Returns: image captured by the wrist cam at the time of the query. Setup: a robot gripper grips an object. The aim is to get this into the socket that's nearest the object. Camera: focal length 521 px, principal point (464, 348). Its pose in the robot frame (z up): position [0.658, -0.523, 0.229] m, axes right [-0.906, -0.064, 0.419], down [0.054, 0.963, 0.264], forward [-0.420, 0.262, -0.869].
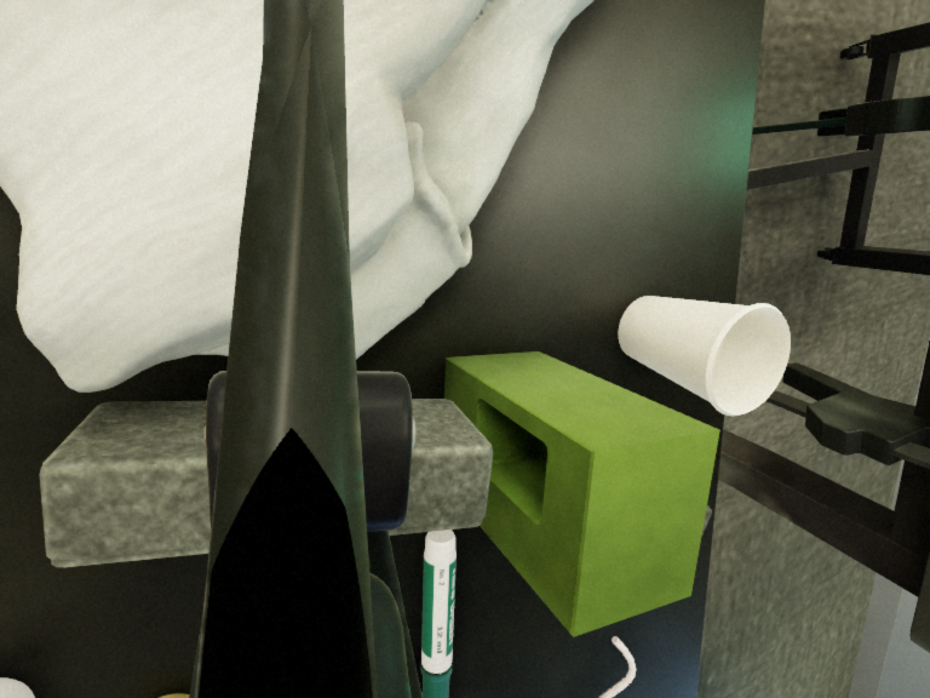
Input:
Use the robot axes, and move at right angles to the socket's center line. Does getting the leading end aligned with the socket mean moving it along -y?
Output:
No
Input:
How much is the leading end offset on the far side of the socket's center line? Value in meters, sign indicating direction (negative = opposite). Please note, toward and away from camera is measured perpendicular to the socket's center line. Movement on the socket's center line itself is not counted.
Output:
0.0021
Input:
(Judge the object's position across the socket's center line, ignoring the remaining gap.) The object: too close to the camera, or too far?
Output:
Too far
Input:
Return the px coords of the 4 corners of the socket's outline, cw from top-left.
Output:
(478, 396), (548, 445), (540, 528), (474, 464)
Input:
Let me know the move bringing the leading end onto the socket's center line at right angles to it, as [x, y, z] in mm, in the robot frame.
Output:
[0.0, 1.0, 3.0]
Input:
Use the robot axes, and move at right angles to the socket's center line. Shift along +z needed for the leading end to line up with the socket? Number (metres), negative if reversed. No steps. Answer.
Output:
0.0030
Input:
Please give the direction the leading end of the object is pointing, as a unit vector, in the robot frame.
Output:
[-0.99, 0.05, 0.11]
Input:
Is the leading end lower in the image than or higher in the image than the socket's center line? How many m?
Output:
0.0024 m higher
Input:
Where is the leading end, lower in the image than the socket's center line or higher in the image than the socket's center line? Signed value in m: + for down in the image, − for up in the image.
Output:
-0.0024
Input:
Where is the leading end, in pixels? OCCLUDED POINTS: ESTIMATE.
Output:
(468, 455)
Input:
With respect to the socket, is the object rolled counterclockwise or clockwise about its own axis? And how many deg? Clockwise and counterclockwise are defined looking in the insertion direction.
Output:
1° clockwise
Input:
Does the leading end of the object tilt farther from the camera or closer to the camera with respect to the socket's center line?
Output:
Closer
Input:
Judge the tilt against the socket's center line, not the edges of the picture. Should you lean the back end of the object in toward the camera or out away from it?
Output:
toward
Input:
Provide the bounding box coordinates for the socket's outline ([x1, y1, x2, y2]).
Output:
[474, 396, 548, 528]
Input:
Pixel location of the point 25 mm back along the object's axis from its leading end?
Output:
(405, 459)
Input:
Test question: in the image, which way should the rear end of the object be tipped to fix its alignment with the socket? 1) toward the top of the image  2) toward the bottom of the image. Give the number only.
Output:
2
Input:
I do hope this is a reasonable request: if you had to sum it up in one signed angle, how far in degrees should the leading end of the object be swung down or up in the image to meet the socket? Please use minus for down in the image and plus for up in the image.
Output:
+6°
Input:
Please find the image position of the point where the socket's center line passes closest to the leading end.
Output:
(471, 461)
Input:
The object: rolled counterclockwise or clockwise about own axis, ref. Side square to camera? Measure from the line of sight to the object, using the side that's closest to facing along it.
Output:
Clockwise
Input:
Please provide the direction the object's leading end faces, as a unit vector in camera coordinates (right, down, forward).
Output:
[0.94, 0.02, 0.34]
